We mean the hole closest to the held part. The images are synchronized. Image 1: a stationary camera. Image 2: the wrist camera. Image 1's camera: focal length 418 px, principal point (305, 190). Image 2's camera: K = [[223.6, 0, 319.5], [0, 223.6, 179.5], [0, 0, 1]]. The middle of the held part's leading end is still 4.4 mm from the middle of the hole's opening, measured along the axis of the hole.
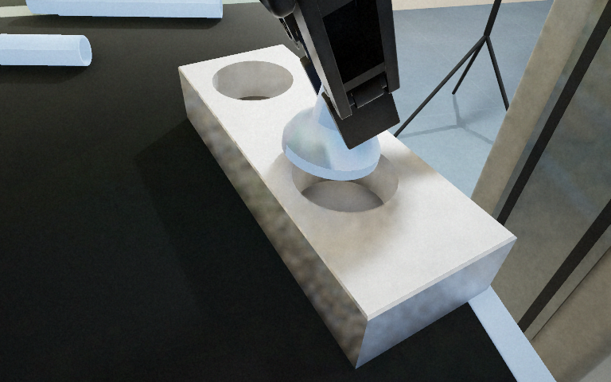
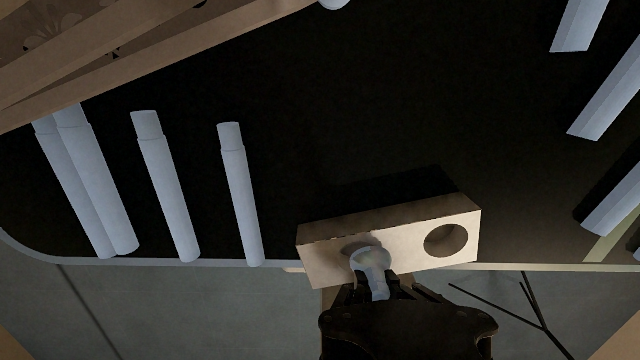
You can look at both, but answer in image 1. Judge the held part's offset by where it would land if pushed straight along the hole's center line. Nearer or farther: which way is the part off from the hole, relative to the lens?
Farther

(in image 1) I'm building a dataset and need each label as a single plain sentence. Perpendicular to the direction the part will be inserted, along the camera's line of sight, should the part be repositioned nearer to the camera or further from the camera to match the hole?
It should be repositioned nearer to the camera.

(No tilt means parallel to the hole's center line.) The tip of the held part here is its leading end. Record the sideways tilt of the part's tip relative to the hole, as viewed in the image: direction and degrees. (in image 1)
Left, 8°

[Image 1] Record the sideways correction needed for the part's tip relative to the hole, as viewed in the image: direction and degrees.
Right, 8°

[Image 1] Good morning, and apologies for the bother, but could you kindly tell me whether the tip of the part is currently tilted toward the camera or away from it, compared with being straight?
Toward

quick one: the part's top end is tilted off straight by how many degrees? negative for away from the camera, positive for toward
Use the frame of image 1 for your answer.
-4°
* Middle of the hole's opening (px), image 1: (345, 173)
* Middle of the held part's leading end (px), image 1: (330, 148)
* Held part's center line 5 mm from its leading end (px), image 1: (333, 137)
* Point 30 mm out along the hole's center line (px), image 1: (354, 98)
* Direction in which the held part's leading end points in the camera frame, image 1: [-0.17, 0.75, 0.64]
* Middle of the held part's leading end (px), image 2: (369, 259)
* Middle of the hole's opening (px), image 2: (357, 257)
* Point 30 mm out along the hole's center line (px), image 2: (364, 287)
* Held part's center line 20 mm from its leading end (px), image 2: (375, 281)
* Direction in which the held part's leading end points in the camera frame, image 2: [-0.02, -0.57, 0.82]
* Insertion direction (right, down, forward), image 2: [-0.01, -0.44, 0.90]
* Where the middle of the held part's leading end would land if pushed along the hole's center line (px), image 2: (368, 255)
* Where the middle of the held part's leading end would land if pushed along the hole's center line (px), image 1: (329, 158)
